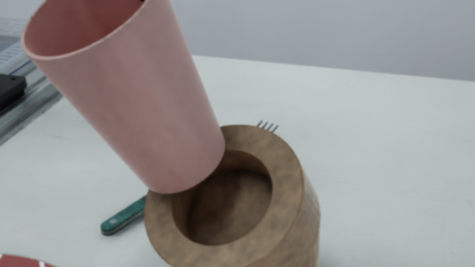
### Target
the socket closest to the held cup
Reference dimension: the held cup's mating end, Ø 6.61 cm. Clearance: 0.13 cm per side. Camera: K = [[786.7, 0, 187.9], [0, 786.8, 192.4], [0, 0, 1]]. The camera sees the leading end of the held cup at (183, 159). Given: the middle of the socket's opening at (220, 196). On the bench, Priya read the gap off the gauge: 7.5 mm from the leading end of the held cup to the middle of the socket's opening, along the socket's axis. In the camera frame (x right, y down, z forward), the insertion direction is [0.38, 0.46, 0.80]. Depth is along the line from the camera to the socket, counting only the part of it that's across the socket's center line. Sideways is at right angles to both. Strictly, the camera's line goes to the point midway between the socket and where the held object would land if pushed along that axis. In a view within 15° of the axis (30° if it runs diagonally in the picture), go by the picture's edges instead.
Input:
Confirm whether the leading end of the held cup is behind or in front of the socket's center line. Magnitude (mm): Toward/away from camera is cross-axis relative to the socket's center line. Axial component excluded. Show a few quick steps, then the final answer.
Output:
Leading end at (183, 159), socket at (220, 196)
Gap along the axis ≈ 7.5 mm
Pushed straight in, it lands at (187, 165)
Its miss has a component of 44.8 px away from the viewer
Scale that way ≈ 1.23 px/mm
Offset = 44.8 / 1.23 = 36.4 mm
Final answer: behind, 36.4 mm
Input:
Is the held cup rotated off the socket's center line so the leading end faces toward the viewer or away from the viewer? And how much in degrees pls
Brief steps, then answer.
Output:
If it were straight, the held cup would be seen about 39° from end-on
It's seen about 52° from end-on
Its back end leans 52 - 39 = 13° away from the viewer, so its leading end points toward the viewer
Final answer: toward, 13°
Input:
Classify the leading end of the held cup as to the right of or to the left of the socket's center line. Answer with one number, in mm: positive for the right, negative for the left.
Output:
-4.5
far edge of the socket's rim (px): (194, 163)
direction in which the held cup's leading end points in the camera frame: [0.42, 0.64, 0.64]
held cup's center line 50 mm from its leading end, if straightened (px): (151, 119)
